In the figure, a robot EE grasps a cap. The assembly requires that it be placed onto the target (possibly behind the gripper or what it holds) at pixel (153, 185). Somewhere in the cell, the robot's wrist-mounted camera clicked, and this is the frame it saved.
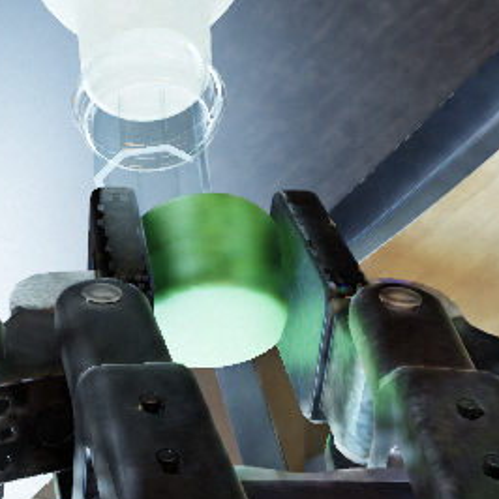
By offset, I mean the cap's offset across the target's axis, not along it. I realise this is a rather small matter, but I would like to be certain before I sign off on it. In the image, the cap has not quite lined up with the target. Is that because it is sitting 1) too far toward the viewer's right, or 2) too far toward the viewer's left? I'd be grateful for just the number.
1

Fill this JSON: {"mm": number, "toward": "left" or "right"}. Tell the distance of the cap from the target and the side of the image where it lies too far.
{"mm": 7.4, "toward": "right"}

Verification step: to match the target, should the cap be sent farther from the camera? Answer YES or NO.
NO

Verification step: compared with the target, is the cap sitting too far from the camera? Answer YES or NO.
YES

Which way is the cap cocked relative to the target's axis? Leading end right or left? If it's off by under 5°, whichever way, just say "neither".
neither

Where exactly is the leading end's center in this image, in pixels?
(201, 240)

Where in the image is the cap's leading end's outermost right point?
(279, 233)

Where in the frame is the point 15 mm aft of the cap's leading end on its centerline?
(209, 314)

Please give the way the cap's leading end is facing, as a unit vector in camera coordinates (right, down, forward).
[-0.02, -0.79, 0.61]

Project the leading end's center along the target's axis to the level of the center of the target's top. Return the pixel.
(197, 194)
